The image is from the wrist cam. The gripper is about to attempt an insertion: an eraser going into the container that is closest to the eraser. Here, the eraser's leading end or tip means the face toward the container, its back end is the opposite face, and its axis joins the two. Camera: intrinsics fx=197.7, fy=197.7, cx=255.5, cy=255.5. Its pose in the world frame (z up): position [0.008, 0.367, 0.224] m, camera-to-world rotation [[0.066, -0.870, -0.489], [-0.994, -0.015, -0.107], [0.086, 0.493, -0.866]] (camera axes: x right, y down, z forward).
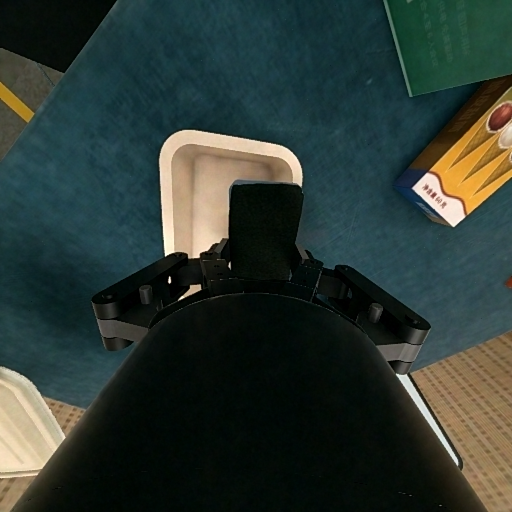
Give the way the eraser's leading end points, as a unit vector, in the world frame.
[0.10, -0.13, -0.99]

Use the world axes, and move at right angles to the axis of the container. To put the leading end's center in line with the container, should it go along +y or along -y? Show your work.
Move right ≈ -32.6 mm, along [0.11, -0.99, 0.00]
Move farther from the camera ≈ 1.8 mm, along [-0.99, -0.11, 0.00]
y: -32.6 × -0.99 + 1.8 × -0.11 = 32.1 mm
Answer: +y

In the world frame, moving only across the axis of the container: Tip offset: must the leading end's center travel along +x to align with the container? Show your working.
Move right ≈ -32.6 mm, along [0.11, -0.99, 0.00]
Move farther from the camera ≈ 1.8 mm, along [-0.99, -0.11, 0.00]
x: -32.6 × 0.11 + 1.8 × -0.99 = -5.4 mm
Answer: no

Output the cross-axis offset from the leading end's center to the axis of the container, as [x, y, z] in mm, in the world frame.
[-5.4, 32.2, 0.0]

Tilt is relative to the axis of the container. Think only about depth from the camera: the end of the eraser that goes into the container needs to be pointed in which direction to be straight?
Away from the camera

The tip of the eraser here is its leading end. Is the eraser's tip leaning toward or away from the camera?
It's leaning toward the camera.

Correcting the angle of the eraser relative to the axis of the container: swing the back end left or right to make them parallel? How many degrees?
right, 8°

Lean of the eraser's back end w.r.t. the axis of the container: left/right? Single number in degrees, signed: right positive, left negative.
-8

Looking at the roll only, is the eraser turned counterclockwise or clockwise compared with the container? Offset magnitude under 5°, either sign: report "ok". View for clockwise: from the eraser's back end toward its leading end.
counterclockwise

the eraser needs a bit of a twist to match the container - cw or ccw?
cw
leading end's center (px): (261, 240)
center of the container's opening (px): (227, 239)
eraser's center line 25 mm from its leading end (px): (260, 255)
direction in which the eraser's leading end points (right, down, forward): [0.05, -0.57, 0.82]
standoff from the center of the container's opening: 11.3 mm
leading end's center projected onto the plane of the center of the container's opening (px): (260, 235)
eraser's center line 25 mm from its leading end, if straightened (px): (265, 253)
